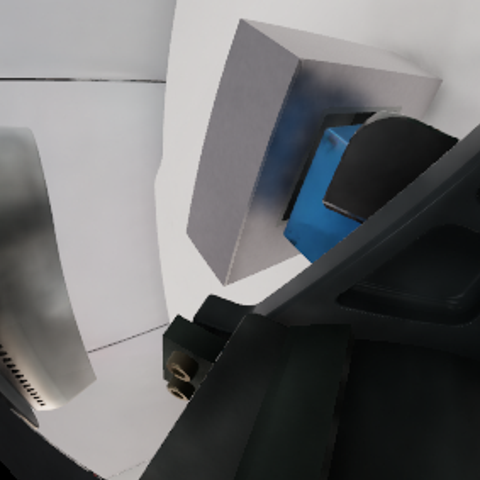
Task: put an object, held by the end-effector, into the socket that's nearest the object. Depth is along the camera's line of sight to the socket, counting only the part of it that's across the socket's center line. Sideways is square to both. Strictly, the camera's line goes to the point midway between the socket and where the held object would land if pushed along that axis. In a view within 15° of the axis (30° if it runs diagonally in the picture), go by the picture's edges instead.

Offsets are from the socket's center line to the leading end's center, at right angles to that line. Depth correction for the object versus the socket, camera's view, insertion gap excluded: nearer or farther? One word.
farther
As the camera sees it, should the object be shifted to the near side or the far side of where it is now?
the far side
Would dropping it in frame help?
No
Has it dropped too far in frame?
Yes
